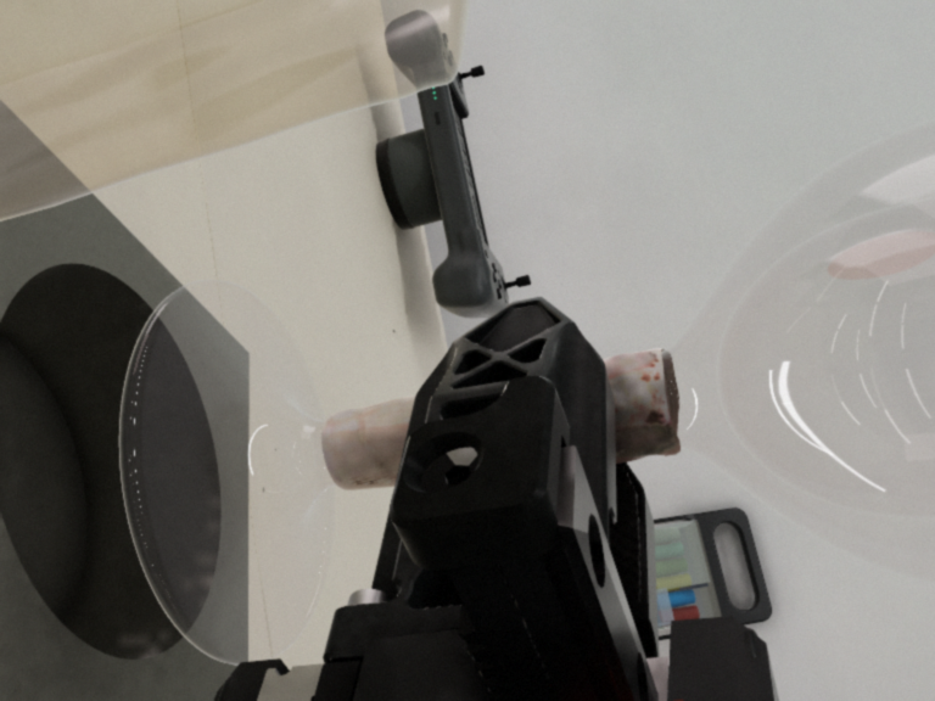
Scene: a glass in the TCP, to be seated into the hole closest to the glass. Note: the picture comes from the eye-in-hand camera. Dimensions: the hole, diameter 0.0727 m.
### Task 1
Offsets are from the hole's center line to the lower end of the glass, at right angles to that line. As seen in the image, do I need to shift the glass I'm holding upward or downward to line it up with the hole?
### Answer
upward
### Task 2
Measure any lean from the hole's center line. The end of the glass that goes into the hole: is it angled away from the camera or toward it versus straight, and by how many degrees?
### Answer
Away from the camera, 6°
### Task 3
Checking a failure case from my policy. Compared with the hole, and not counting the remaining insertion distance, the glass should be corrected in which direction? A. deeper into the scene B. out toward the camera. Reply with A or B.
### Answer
B
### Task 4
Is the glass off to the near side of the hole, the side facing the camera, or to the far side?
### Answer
far
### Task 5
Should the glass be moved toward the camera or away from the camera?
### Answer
toward the camera
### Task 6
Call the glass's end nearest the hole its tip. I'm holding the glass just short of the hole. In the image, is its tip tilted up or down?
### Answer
Up
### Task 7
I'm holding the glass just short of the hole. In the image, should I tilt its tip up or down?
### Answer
Down
